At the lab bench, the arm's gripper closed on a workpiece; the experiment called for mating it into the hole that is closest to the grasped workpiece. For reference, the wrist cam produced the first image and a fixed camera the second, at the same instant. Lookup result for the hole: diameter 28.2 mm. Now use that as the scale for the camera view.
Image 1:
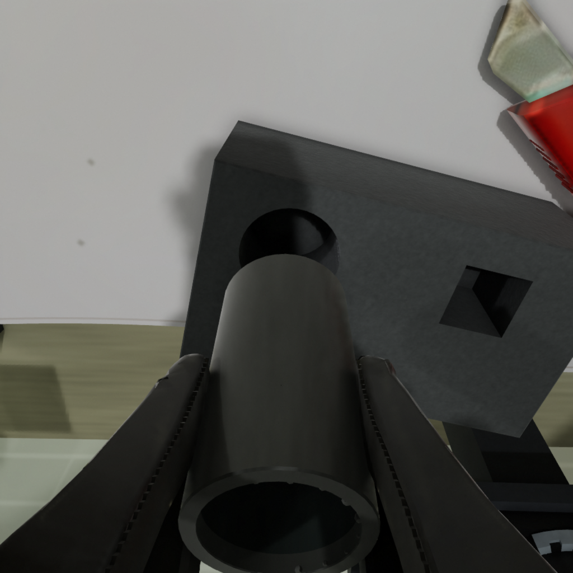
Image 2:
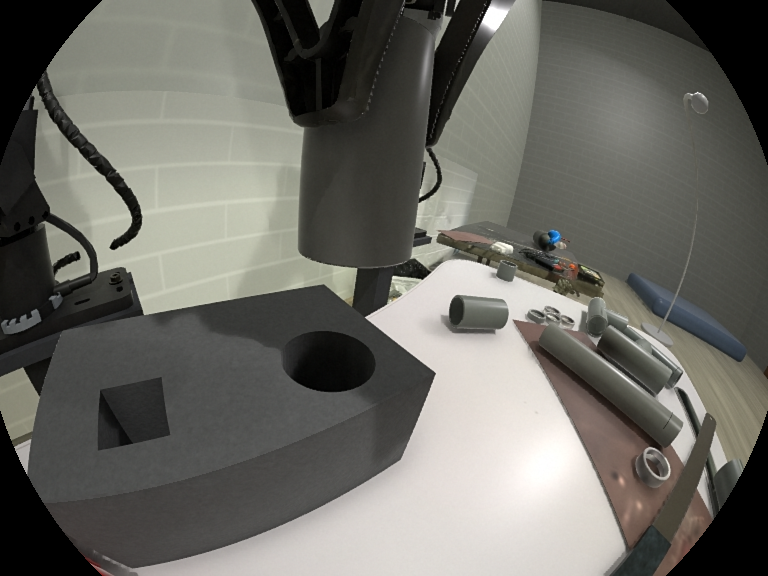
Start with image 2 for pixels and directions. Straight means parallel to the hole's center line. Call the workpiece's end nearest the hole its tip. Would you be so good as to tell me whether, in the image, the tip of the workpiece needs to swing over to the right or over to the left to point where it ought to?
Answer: It needs to swing 4° over to the left.
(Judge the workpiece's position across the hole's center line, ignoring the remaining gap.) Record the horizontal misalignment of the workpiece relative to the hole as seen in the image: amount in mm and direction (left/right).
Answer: 4 mm right
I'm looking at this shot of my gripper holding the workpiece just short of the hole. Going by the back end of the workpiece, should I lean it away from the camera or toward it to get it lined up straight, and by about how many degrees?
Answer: Toward the camera, 2°
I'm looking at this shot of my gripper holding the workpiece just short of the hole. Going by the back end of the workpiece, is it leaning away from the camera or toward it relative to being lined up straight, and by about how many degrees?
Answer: Away from the camera, 2°
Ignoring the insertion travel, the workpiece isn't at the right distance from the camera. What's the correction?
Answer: Move it farther from the camera.
